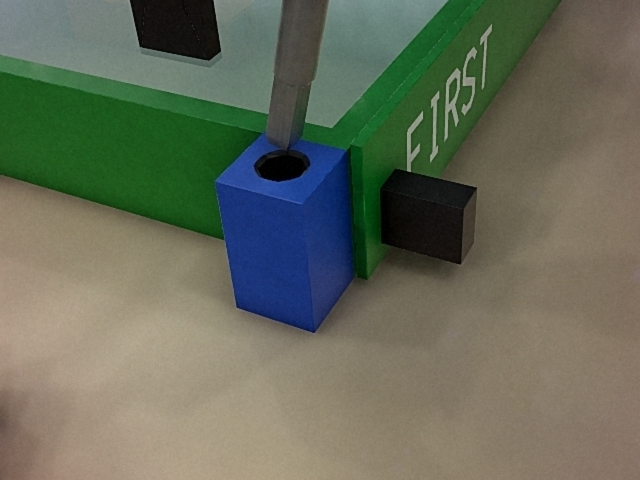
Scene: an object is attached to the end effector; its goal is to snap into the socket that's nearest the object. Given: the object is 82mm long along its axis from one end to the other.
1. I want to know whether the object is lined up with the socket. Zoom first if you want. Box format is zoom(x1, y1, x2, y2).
zoom(200, 40, 370, 210)
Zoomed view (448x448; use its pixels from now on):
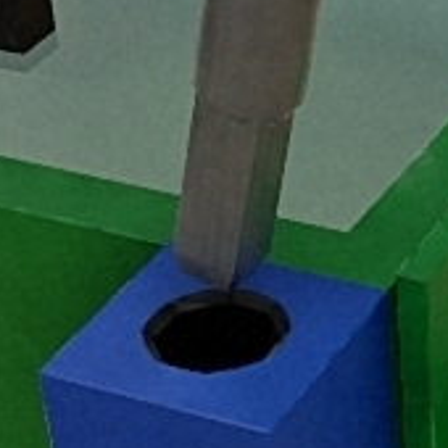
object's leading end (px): (217, 273)
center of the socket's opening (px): (216, 329)
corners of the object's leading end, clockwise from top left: (173, 274), (205, 250), (261, 273), (229, 297)
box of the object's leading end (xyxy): [173, 250, 261, 297]
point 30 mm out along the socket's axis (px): (188, 78)
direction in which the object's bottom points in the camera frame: [-0.16, 0.80, 0.58]
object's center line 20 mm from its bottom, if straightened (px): (199, 108)
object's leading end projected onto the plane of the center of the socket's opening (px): (220, 303)

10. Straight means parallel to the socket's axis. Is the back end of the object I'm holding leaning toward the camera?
No.

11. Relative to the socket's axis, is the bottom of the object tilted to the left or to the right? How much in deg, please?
left, 13°

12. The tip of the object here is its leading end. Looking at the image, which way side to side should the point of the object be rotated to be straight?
Right

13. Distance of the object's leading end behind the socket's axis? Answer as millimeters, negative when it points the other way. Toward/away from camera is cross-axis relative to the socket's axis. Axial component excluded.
5.0

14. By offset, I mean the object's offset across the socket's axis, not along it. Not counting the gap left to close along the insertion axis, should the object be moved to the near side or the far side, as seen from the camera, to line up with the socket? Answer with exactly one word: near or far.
near
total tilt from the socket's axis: 14°
